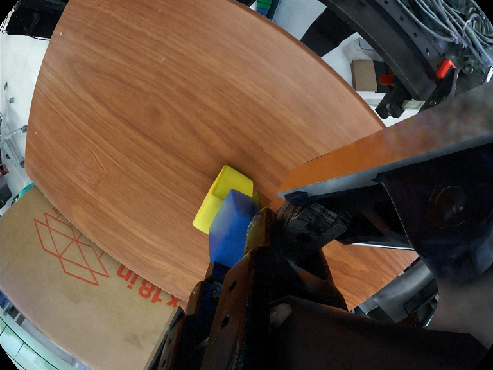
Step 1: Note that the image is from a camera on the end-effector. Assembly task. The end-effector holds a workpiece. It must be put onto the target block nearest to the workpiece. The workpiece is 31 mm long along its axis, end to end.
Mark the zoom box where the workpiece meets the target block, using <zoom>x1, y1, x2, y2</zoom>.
<zoom>140, 110, 330, 300</zoom>
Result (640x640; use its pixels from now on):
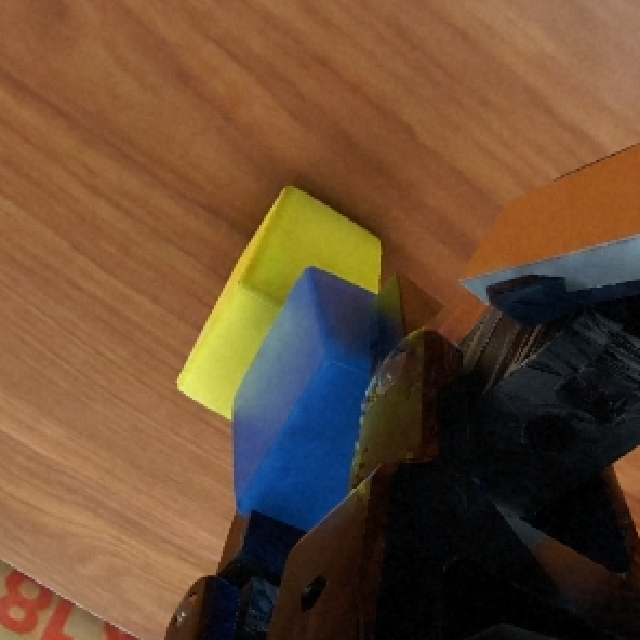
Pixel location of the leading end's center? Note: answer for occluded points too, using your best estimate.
[342, 364]
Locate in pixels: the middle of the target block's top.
[270, 378]
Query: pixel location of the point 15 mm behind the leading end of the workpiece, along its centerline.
[355, 412]
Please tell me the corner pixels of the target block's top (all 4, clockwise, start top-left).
[238, 282], [377, 362], [298, 460], [172, 391]
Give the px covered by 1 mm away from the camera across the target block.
4.3
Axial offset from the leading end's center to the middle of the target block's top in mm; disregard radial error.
4.4 mm
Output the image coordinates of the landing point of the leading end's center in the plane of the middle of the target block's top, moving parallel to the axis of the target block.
[343, 351]
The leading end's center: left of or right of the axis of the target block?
Right
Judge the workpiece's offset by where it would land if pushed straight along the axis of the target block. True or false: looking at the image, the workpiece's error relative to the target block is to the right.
True
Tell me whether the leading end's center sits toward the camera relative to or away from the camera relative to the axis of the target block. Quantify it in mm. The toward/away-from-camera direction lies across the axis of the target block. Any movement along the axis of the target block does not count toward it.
Toward, 9.4 mm
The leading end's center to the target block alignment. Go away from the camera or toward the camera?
Away
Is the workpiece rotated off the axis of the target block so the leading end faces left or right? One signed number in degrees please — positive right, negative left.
-12
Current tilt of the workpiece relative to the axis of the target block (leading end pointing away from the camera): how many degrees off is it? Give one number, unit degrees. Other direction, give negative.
5
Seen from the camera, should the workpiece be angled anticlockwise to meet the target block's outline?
No
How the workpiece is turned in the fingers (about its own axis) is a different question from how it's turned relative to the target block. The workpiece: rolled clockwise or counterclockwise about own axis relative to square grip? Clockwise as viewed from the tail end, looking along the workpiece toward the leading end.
Counterclockwise
